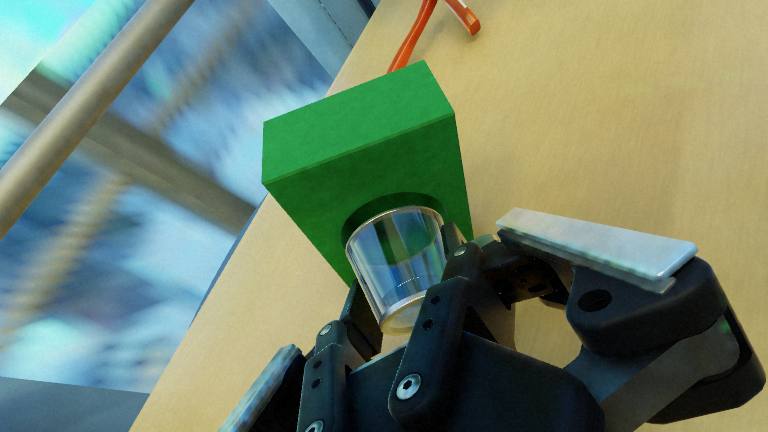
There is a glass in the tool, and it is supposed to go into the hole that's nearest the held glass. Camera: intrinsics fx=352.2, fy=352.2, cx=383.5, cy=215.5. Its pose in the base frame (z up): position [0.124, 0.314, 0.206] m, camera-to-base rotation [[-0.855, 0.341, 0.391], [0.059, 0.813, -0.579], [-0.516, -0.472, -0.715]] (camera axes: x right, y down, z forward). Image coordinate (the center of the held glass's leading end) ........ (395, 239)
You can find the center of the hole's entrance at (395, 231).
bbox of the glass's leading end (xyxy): [345, 204, 442, 267]
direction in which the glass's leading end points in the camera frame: [-0.29, -0.75, 0.59]
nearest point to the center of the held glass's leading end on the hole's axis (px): (397, 238)
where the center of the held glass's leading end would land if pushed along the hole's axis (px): (393, 231)
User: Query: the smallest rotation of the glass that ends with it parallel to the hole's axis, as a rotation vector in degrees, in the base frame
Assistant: [5, 1, -3]
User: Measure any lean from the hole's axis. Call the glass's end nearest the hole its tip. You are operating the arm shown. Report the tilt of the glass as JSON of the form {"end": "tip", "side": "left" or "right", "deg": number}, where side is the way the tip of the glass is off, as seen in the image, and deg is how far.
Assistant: {"end": "tip", "side": "left", "deg": 5}
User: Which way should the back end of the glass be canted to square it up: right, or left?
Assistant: It should be canted left.
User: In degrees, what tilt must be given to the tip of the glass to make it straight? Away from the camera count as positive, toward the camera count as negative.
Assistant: +3°
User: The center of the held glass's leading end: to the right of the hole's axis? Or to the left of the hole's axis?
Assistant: left
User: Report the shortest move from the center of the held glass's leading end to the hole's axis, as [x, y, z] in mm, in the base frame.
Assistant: [-1.1, -0.2, -0.1]
